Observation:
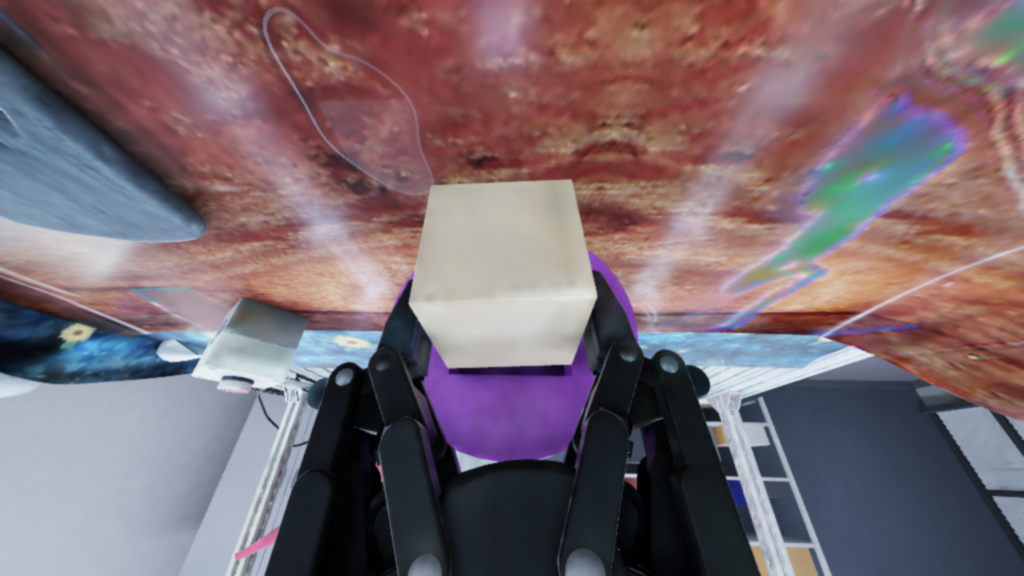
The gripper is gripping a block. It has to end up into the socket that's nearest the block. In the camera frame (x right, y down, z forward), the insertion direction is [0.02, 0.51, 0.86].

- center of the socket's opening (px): (511, 319)
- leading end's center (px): (508, 313)
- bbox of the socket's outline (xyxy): [447, 272, 572, 376]
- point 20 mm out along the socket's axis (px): (509, 302)
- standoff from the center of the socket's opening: 9.0 mm
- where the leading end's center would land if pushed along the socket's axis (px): (508, 320)

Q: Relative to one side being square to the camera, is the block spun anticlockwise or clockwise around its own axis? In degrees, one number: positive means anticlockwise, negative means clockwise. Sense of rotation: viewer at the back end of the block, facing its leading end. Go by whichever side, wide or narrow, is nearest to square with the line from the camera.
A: -2.9

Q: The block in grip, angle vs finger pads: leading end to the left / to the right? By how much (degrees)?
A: 0.5° left

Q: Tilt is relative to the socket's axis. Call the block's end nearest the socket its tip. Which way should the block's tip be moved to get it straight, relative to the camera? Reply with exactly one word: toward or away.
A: away

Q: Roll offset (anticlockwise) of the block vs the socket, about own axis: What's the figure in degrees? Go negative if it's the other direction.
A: 2.6

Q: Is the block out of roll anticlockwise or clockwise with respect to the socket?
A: anticlockwise

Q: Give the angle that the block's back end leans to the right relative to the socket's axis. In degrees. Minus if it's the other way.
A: -0.1

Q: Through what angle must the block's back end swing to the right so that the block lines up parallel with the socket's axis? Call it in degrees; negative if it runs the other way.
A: 0.1
